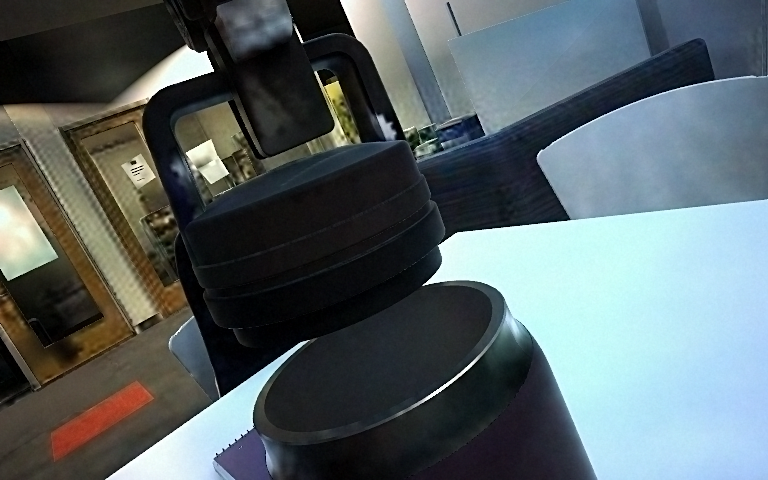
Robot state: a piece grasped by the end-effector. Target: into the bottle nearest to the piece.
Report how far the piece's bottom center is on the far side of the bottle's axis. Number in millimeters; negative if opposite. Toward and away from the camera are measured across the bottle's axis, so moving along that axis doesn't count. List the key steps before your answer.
Bottom at [339, 291], bottle at [376, 347]
Gap along the axis ≈ 13.3 mm
Pushed straight in, it lands at [357, 326]
Its miss has a component of 27.4 px further from the camera
Scale that way ≈ 1.17 px/mm
Offset = 27.4 / 1.17 = 23.4 mm
So: 23.4
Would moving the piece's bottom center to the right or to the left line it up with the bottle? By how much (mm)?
right, 2.3 mm
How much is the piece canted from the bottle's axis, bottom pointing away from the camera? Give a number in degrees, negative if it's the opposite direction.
0
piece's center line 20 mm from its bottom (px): [317, 234]
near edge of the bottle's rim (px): [404, 402]
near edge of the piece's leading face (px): [355, 323]
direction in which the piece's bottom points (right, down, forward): [0.34, 0.92, 0.21]
